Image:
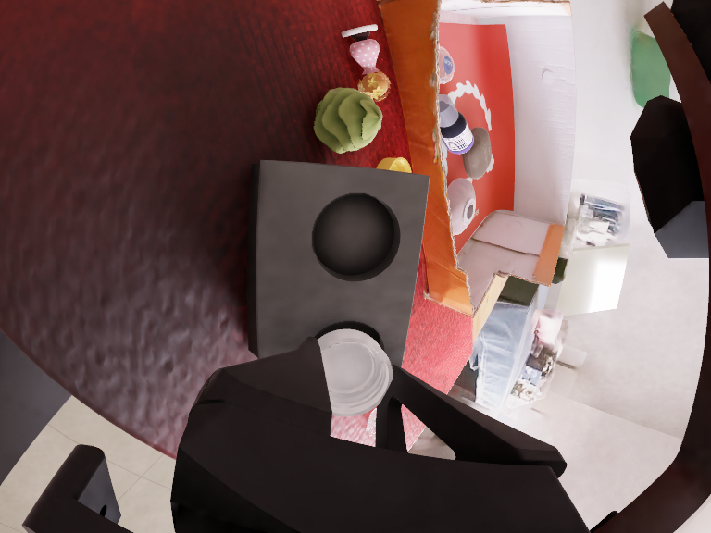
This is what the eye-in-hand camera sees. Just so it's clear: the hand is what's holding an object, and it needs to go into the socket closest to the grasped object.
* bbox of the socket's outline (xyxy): [306, 321, 384, 387]
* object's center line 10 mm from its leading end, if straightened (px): (348,378)
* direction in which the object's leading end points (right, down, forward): [-0.12, -0.13, 0.98]
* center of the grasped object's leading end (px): (344,364)

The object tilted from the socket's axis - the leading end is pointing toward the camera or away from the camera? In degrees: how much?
away, 9°

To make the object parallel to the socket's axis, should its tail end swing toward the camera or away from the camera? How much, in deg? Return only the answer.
away, 9°
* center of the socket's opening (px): (346,356)

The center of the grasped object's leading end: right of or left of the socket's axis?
left

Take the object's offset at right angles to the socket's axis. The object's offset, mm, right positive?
-1.6 mm
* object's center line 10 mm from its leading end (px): (347,375)
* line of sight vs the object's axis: 26°
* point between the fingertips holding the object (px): (348,364)
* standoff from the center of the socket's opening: 6.2 mm
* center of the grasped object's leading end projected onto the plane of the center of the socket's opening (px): (342,357)
